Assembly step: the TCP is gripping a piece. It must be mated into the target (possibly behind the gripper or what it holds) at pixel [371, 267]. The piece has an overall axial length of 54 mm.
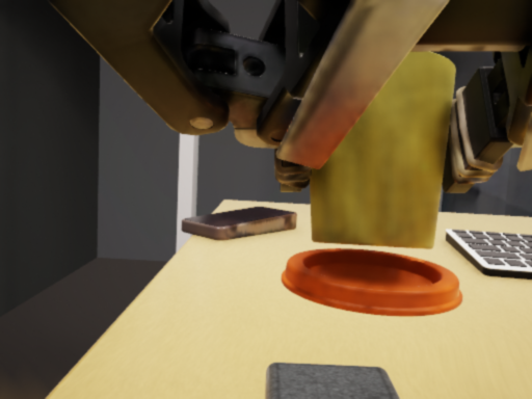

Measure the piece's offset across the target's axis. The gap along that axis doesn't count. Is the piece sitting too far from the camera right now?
Yes
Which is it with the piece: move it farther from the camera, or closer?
Move it closer to the camera, 6 mm.
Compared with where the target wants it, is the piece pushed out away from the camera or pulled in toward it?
Pushed out
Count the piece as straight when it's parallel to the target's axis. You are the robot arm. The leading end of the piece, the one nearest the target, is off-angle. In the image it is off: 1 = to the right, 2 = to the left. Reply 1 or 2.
1
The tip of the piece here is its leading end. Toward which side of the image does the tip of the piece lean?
Right
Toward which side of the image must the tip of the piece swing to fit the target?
Left
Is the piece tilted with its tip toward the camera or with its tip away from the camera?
It's tilted 11° with its tip toward the camera.
